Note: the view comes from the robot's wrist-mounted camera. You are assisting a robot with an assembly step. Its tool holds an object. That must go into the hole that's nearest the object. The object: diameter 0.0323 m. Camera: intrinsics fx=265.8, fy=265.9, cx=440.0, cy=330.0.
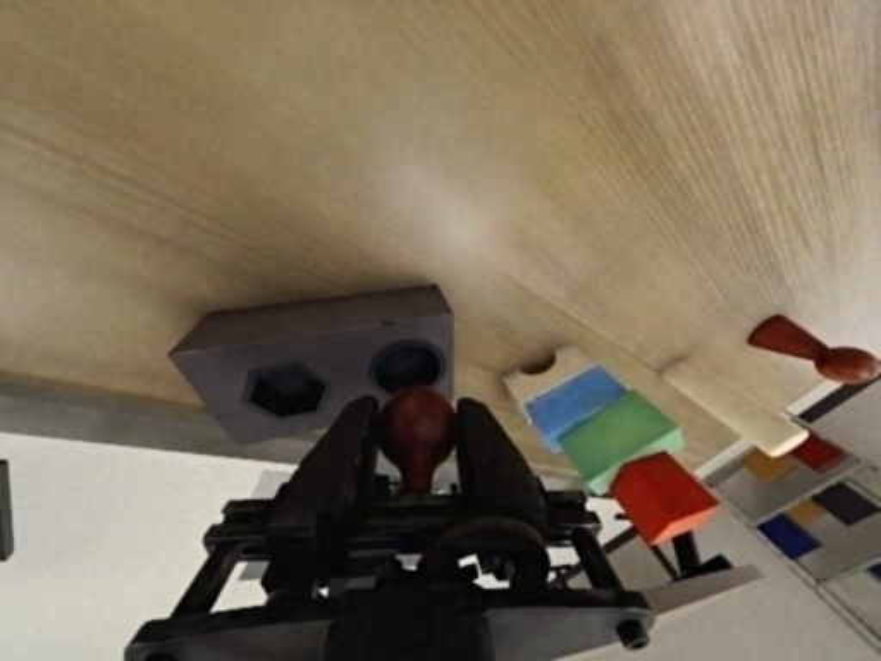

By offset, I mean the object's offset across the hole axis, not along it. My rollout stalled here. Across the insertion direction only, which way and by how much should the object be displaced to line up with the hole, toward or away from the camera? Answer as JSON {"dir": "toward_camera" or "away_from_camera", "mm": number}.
{"dir": "away_from_camera", "mm": 3.0}
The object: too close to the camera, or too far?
Too close
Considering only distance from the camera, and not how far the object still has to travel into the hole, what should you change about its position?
Move it farther from the camera
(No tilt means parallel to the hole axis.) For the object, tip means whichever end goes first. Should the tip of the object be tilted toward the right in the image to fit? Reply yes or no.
no
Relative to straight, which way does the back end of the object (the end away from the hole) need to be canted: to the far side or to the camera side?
Far side
